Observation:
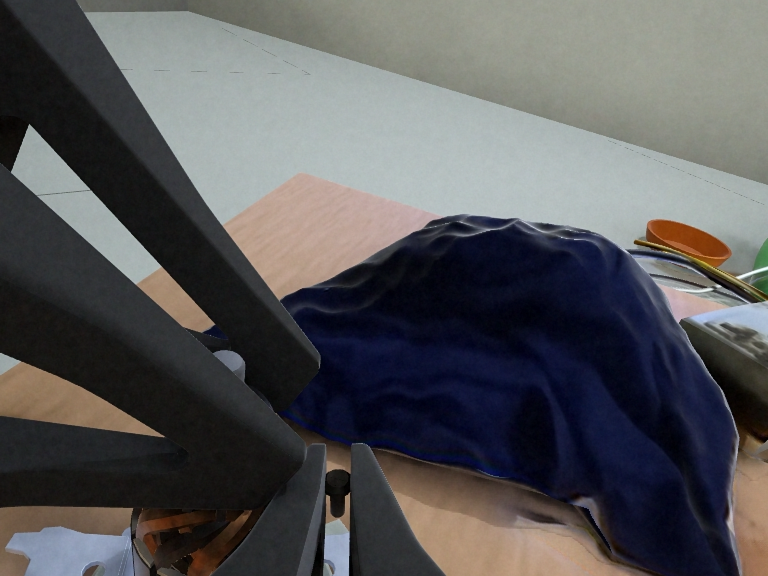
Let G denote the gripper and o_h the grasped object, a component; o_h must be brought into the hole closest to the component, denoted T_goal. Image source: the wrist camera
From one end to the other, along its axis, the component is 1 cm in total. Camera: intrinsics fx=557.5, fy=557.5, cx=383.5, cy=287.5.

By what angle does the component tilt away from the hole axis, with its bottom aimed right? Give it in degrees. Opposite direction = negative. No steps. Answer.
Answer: 8

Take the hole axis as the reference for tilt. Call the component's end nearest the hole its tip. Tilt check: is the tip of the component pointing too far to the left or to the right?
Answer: right

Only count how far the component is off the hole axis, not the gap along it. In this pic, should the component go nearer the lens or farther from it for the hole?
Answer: Farther
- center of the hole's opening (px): x=324, y=568
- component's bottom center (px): x=337, y=512
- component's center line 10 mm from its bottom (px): x=337, y=477
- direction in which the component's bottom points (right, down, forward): [-0.04, 0.84, 0.54]
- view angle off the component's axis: 35 degrees
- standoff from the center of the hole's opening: 22 mm
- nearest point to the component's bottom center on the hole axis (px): x=340, y=502
